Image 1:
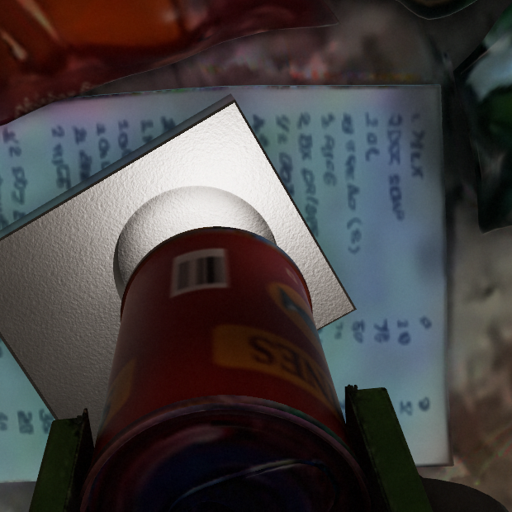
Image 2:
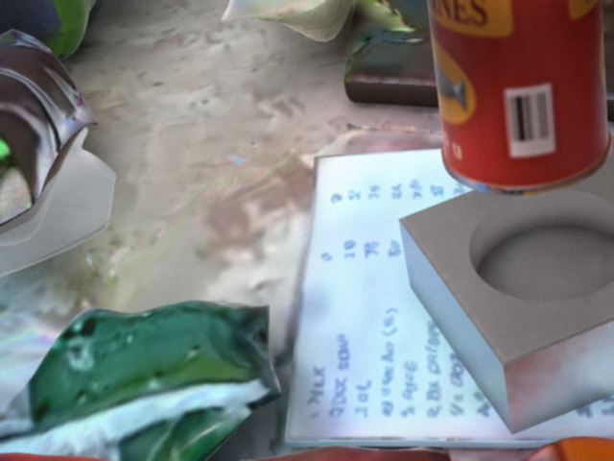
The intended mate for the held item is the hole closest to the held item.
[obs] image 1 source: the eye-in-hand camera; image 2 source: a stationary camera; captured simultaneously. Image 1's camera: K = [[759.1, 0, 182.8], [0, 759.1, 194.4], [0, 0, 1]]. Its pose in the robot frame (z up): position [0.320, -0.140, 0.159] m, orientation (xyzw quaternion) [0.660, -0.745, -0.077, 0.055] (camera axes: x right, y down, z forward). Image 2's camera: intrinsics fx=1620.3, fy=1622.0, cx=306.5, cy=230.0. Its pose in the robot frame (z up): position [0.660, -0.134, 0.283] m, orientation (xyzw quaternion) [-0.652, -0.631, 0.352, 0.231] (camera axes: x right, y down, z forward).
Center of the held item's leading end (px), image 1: [215, 314]
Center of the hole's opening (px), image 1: [196, 267]
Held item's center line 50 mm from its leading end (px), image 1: [220, 418]
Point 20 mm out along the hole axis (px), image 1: [196, 285]
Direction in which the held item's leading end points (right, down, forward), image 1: [0.02, -0.32, 0.95]
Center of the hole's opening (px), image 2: [551, 243]
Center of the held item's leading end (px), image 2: [526, 151]
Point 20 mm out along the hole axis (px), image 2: [547, 198]
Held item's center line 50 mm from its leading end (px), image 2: [514, 12]
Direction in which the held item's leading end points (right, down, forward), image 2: [0.14, 0.83, 0.54]
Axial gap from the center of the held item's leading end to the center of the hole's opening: 37.9 mm
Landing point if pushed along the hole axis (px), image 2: [535, 238]
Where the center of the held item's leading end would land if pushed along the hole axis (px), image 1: [213, 275]

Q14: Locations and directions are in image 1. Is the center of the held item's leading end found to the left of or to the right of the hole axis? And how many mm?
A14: Right, 5.7 mm

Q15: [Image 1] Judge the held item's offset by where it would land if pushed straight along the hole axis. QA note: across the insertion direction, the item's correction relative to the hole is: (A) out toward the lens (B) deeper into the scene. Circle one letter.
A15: A

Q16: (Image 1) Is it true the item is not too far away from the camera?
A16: No

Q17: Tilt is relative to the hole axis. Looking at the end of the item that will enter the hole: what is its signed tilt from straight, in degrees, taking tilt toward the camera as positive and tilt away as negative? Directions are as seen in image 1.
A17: 8°

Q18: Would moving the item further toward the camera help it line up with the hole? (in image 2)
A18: Yes

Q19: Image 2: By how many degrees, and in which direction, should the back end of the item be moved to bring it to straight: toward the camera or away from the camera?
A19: 8°, toward the camera

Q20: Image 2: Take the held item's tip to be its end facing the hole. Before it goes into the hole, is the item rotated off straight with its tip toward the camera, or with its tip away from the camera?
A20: It's rotated with its tip toward the camera.
